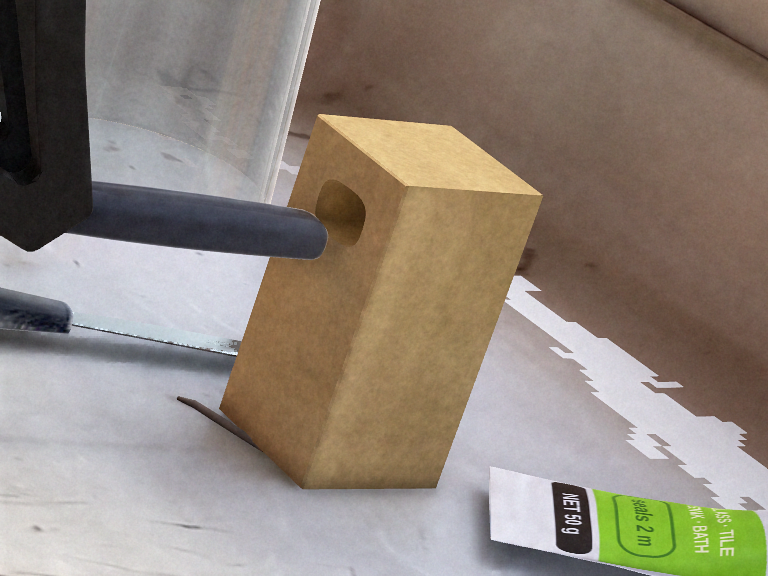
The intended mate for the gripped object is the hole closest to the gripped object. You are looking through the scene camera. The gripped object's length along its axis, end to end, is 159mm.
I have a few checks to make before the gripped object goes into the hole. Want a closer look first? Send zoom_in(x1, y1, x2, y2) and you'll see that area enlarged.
zoom_in(40, 30, 390, 380)
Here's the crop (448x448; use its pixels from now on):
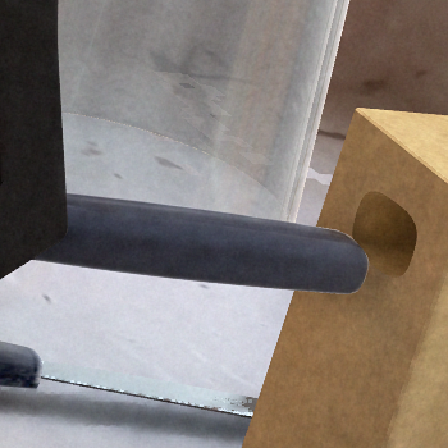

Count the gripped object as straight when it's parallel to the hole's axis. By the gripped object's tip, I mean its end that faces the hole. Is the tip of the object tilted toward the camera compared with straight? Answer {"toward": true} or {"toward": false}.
{"toward": true}

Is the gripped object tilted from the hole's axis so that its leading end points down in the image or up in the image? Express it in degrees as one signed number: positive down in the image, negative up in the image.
3

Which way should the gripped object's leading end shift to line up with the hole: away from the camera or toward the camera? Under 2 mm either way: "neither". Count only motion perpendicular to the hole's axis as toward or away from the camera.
neither
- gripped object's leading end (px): (360, 264)
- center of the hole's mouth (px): (384, 234)
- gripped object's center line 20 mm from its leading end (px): (242, 250)
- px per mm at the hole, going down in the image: 6.5
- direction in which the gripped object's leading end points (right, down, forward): [0.87, 0.09, 0.48]
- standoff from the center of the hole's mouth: 4.2 mm
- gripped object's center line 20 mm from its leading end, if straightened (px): (253, 258)
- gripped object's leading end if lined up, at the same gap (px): (362, 232)
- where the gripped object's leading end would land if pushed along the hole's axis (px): (381, 265)
